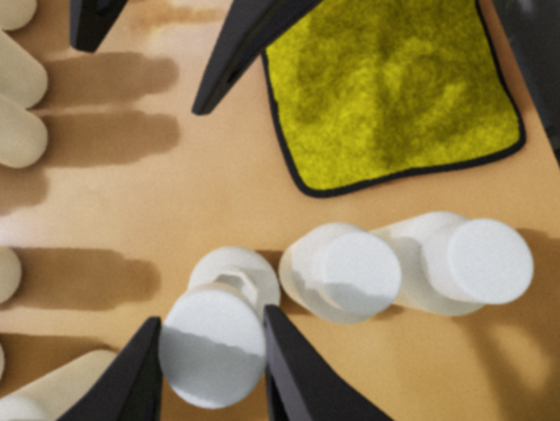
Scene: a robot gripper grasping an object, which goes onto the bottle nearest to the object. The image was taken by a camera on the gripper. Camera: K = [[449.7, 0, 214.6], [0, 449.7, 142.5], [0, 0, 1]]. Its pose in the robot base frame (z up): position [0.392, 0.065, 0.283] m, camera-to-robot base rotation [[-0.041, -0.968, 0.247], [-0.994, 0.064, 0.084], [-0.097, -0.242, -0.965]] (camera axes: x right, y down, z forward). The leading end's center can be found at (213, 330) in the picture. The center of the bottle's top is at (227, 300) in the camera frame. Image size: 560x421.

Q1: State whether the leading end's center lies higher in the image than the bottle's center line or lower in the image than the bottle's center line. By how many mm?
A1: Lower, 5.5 mm

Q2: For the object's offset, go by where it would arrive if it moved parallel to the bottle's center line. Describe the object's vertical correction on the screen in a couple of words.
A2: Move it up
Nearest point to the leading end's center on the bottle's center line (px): (221, 309)

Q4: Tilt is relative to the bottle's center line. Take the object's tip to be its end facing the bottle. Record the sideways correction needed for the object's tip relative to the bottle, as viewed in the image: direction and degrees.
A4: Right, 5.8°

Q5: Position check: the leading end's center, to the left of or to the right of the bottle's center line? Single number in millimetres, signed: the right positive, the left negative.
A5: -2.1

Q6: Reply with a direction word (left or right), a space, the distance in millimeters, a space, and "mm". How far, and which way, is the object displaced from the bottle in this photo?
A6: left 2.1 mm

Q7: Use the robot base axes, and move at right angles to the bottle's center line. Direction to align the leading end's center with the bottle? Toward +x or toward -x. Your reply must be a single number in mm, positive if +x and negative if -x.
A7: 5.4

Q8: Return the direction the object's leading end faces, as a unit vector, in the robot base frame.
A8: [0.01, 0.10, -0.99]

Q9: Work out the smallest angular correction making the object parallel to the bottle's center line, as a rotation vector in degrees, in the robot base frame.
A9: [-6, 1, 0]

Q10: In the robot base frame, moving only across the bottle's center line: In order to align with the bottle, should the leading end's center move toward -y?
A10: Yes

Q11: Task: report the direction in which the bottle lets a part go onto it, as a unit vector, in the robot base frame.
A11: [0.00, 0.00, -1.00]
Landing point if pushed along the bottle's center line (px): (221, 317)
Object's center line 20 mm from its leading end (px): (213, 345)
